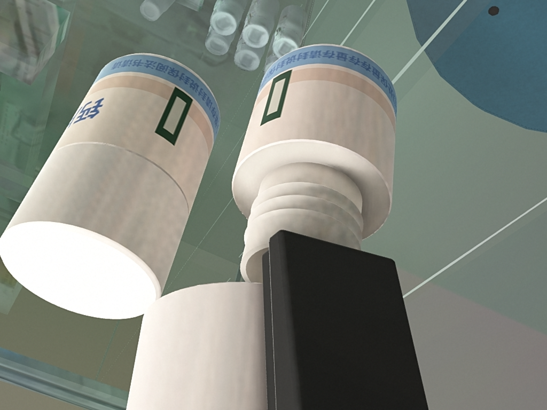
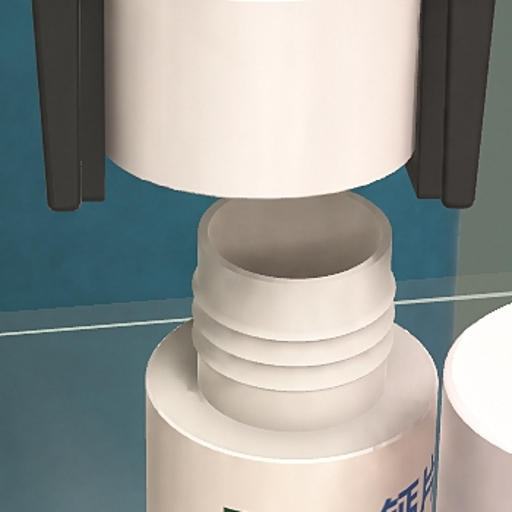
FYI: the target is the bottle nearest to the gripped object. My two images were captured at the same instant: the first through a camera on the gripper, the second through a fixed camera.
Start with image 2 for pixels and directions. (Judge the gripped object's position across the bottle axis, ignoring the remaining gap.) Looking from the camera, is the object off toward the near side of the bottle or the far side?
Near side

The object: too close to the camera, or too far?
Too close

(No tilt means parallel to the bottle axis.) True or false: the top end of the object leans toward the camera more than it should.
False

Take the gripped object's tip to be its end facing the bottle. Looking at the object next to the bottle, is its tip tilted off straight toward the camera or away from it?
Its tip is tilted off toward the camera.

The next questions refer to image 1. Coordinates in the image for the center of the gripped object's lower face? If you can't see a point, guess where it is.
(250, 330)

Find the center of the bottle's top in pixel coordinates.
(296, 276)

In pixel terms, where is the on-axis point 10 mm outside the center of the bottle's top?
(289, 315)

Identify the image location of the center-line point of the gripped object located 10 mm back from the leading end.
(247, 382)

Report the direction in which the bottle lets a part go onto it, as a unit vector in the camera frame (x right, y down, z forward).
[0.17, -0.75, 0.64]

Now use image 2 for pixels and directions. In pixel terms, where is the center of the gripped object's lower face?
(257, 140)

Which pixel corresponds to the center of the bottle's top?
(294, 231)

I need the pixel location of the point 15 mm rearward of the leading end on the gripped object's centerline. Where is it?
(259, 29)

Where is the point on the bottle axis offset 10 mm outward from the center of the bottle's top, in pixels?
(296, 167)

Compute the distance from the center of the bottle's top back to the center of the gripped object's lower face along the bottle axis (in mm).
20.7 mm

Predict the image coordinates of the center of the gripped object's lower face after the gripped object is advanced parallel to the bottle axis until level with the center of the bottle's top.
(255, 277)

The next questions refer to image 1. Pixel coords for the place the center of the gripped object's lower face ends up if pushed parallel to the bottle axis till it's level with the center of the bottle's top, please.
(269, 244)

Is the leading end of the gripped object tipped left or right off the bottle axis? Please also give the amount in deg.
Left, 7.9 deg

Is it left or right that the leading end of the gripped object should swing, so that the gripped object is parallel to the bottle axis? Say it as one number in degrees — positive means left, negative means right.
-7.9

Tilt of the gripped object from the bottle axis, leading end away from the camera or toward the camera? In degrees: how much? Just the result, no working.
Toward, 5.0 deg

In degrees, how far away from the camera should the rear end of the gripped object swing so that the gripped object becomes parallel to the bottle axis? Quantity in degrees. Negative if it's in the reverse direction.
-5.0
